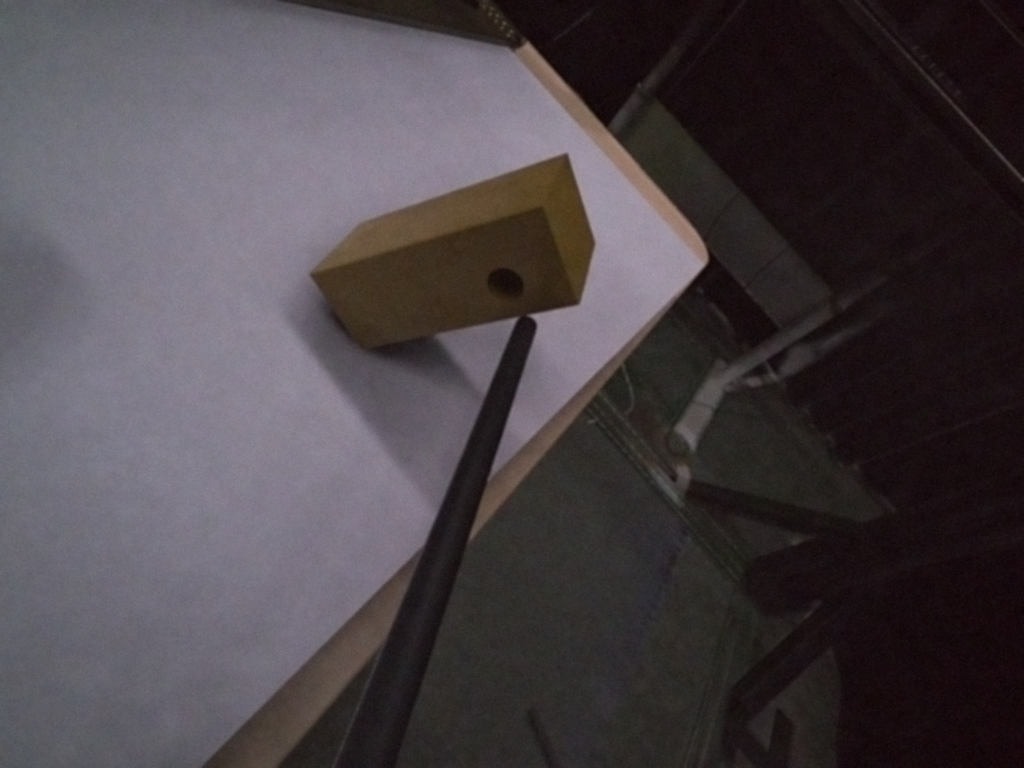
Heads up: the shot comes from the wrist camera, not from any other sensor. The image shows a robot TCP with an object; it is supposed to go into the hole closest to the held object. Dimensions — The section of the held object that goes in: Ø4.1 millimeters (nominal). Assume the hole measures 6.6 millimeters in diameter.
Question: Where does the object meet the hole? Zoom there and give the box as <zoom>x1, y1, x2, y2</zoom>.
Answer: <zoom>400, 220, 640, 460</zoom>
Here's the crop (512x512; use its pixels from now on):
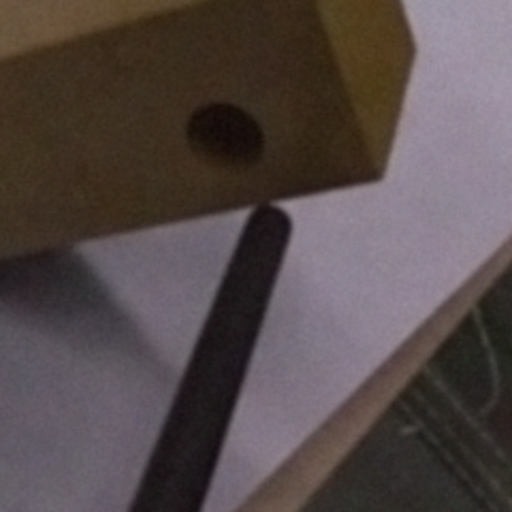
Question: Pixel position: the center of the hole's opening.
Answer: (225, 139)
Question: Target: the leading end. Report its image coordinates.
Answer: (272, 218)
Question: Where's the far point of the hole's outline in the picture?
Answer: (213, 170)
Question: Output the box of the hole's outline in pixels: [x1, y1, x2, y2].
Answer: [185, 102, 265, 174]
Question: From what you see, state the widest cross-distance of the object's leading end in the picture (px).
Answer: 47 px
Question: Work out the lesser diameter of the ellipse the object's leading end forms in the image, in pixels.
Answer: 38 px
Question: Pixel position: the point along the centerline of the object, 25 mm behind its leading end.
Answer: (193, 433)
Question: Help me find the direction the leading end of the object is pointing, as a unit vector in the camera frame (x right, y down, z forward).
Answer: [0.23, -0.65, 0.72]
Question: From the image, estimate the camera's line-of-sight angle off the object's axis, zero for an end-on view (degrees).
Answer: 36.6°
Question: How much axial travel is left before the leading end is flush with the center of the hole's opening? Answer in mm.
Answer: 1.6 mm
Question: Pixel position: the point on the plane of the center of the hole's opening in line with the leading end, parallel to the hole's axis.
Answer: (276, 207)
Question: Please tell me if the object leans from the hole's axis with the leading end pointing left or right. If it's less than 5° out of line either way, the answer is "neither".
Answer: neither
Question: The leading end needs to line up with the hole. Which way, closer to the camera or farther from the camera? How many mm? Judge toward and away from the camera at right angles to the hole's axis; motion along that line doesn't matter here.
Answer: closer, 4.2 mm
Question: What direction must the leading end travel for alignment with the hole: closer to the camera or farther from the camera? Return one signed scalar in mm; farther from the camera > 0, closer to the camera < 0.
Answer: -4.2
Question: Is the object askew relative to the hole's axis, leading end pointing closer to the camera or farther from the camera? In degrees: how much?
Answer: farther, 1.0°
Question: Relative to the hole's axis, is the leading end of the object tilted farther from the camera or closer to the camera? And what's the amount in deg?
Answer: farther, 1.0°
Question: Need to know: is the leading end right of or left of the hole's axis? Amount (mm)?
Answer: right, 6.0 mm
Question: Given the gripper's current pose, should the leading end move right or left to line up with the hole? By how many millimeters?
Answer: left, 6.0 mm
